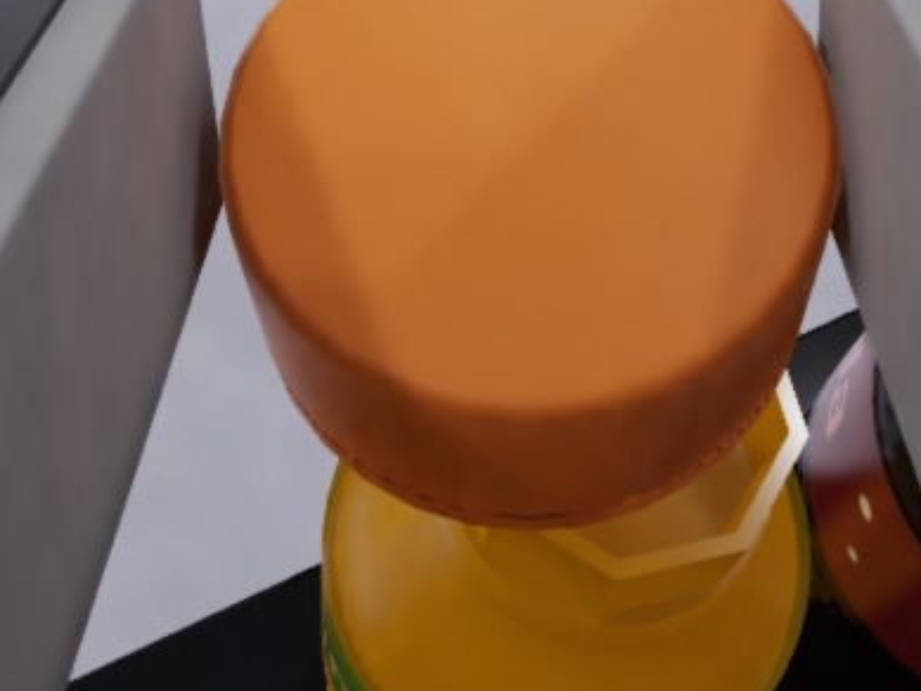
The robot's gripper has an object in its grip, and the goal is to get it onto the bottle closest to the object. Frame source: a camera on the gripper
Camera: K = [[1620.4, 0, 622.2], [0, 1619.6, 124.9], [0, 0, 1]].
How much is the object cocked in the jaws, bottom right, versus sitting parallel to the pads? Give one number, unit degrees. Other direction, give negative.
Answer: -1
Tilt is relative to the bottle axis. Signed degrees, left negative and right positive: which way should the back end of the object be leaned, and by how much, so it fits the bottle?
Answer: +7°
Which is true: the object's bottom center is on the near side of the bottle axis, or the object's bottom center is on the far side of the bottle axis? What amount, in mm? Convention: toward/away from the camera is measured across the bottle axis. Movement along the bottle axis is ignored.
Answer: 5.8 mm to the near side
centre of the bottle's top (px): (638, 405)
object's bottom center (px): (534, 267)
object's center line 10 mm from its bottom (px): (533, 189)
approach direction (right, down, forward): [-0.16, 0.48, 0.86]
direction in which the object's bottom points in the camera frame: [-0.04, 0.51, 0.86]
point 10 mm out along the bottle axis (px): (661, 359)
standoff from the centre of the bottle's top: 29.2 mm
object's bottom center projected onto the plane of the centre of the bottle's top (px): (491, 423)
